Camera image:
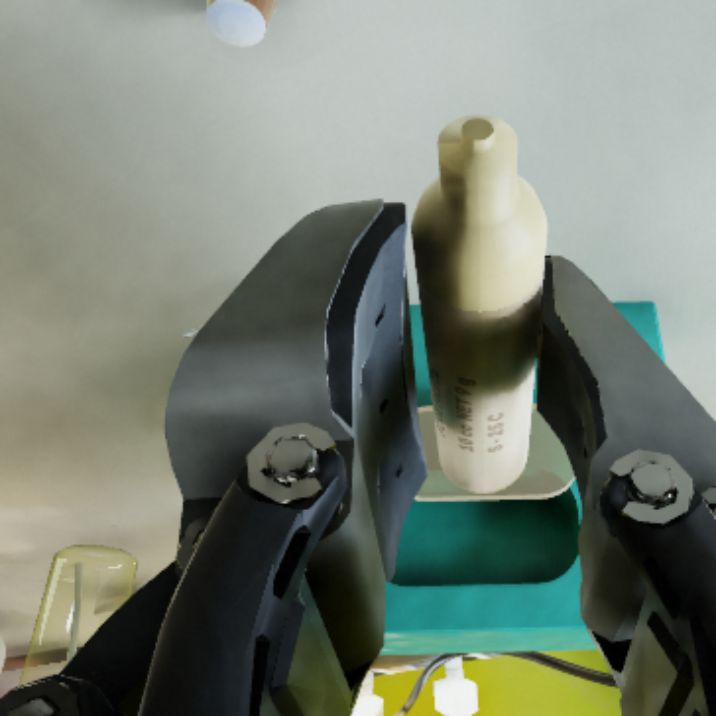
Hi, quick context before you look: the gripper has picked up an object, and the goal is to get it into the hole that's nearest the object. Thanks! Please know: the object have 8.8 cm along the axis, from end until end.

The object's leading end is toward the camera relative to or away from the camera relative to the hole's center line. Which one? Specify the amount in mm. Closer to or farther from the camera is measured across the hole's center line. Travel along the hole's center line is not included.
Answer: away, 15 mm
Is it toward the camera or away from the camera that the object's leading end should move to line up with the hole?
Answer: toward
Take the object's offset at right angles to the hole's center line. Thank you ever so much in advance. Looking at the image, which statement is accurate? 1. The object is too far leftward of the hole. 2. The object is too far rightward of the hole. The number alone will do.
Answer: 2
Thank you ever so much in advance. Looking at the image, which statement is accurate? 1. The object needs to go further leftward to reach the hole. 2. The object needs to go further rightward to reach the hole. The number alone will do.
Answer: 1
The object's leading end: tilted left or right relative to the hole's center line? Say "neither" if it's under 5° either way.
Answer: neither
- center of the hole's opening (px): (473, 525)
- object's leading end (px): (483, 453)
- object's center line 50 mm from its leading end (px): (480, 315)
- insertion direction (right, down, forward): [0.00, 0.57, 0.82]
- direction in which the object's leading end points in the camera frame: [0.00, 0.57, 0.82]
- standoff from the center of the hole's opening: 1 mm
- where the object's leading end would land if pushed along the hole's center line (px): (483, 455)
